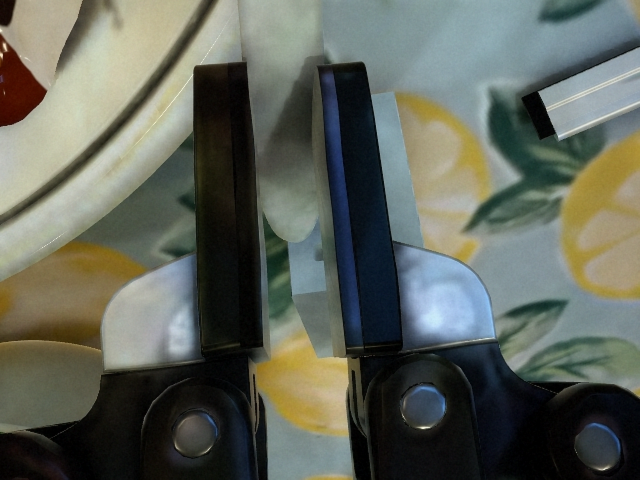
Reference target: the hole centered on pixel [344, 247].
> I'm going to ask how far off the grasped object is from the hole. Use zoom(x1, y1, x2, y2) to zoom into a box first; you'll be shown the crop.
zoom(150, 70, 430, 350)
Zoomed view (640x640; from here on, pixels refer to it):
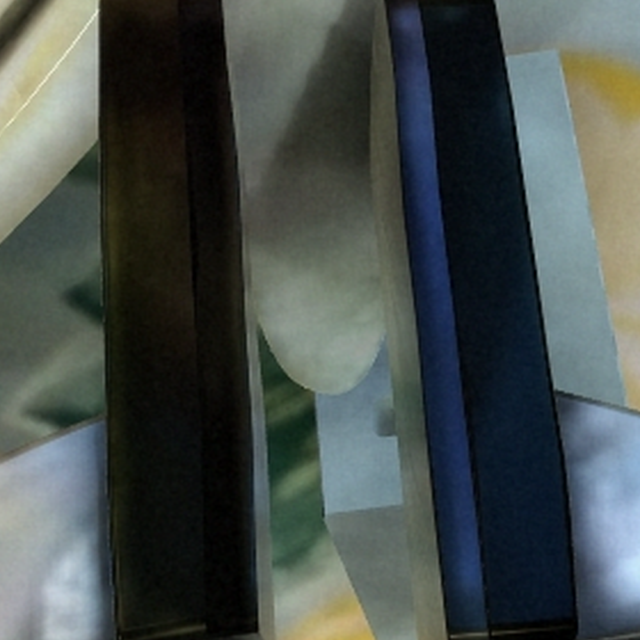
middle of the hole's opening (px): [445, 406]
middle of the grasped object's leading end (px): [337, 388]
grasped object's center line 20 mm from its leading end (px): [325, 278]
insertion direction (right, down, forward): [0.11, 0.44, 0.89]
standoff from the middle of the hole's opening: 6.5 mm
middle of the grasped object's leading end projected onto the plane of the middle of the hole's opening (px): [346, 417]
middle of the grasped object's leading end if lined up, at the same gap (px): [440, 376]
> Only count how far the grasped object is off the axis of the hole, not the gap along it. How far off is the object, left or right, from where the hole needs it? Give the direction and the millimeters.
9.8 mm left
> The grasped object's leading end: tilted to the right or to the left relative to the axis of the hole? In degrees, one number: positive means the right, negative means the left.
-5
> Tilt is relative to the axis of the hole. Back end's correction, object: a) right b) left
b
